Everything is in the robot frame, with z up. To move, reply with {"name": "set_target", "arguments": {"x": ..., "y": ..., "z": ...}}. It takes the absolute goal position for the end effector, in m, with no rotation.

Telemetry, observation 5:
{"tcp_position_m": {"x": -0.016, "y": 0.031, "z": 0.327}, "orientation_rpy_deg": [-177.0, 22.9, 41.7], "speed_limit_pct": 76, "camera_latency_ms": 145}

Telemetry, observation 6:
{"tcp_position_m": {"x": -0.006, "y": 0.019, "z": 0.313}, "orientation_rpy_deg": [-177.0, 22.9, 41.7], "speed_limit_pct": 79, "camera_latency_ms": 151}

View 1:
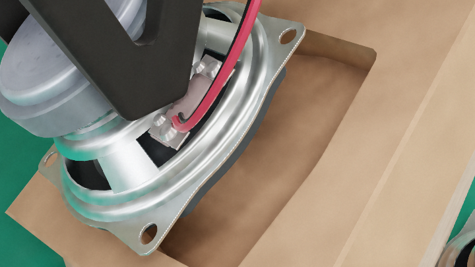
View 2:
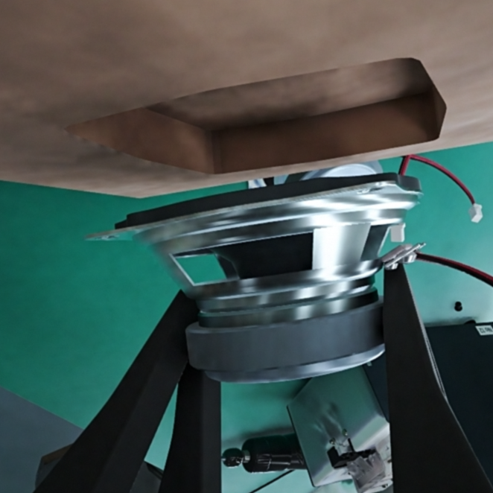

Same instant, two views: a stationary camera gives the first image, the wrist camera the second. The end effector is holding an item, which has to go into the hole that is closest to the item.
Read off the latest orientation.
[-177.0, 22.9, 41.7]
